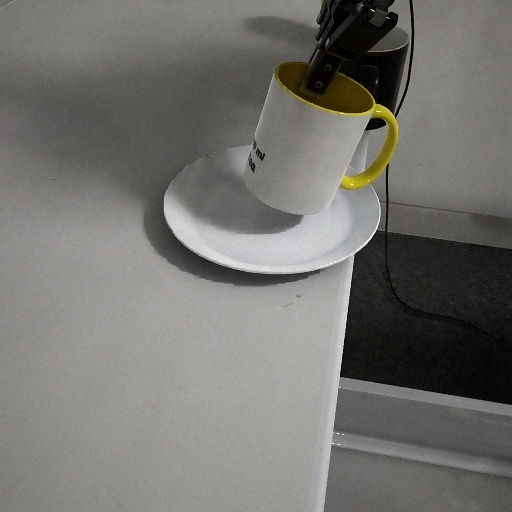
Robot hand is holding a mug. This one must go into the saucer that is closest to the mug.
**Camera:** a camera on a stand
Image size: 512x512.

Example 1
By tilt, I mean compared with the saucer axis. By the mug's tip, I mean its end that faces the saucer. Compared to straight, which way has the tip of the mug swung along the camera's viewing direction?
Toward the camera
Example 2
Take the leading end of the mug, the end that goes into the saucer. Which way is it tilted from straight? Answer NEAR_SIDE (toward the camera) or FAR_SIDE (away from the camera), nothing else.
NEAR_SIDE
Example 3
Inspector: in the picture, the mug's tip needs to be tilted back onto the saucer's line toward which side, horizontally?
Right
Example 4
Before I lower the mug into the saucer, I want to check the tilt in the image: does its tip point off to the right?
No
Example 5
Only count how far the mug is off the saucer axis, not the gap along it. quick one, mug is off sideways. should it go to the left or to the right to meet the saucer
to the left
